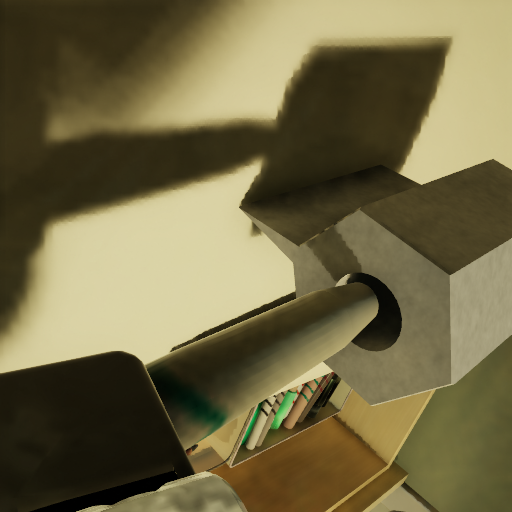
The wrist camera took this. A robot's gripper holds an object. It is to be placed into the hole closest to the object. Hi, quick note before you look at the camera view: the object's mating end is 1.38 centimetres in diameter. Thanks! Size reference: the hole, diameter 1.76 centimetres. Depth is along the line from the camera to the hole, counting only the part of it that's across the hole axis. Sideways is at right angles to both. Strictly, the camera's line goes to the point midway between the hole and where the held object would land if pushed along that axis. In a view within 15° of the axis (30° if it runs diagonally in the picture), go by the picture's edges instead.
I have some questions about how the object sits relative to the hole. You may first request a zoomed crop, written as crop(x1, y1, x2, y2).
crop(220, 160, 460, 400)
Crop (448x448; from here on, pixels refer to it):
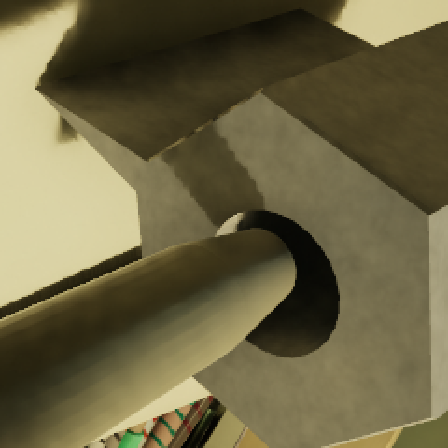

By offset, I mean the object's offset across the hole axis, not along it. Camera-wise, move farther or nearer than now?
Farther

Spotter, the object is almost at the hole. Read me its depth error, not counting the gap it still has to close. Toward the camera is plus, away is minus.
+2.4 mm

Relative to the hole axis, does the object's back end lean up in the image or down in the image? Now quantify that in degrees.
Up, 1 degree

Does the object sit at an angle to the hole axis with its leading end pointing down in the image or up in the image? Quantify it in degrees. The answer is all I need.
Down, 1 degree

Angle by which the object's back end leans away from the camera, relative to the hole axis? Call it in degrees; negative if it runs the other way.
1

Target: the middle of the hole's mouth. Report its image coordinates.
(271, 284)

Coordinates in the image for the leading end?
(265, 263)

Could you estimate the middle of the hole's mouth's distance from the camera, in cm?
13.0 cm

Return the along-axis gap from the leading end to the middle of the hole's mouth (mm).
1.8 mm

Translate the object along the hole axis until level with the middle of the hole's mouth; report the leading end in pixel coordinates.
(274, 258)
